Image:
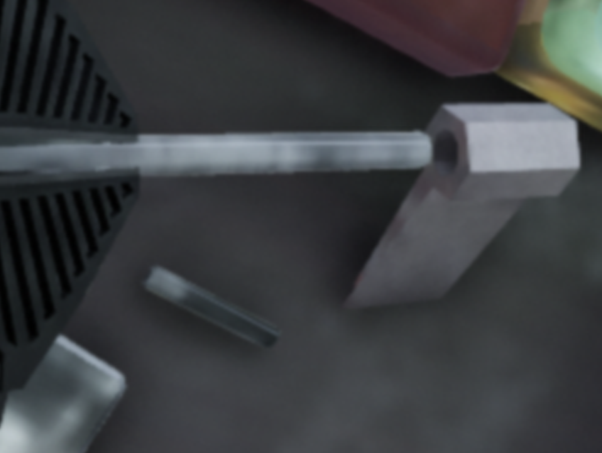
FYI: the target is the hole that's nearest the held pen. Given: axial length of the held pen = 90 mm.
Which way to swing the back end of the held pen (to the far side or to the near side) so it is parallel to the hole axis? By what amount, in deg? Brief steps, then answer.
If it were straight, the held pen would be seen about 59° from end-on
It's seen about 58° from end-on
Its back end leans 59 - 58 = 1° to the near side, so its leading end points to the far side
Final answer: far side, 1°
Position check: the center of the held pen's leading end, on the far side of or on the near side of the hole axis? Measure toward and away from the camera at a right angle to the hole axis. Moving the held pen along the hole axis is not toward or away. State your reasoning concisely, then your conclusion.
Leading end at [424, 149], hole at [445, 152]
Gap along the axis ≈ 6.5 mm
Pushed straight in, it lands at [454, 148]
Its miss has a component of 9.1 px to the near side
Scale that way ≈ 2.9 px/mm
Offset = 9.1 / 2.9 = 3.1 mm
Final answer: near side
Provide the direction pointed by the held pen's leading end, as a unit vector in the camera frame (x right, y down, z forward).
[0.77, -0.01, 0.64]
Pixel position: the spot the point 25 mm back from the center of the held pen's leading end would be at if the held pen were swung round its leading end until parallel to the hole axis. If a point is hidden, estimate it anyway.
[297, 153]
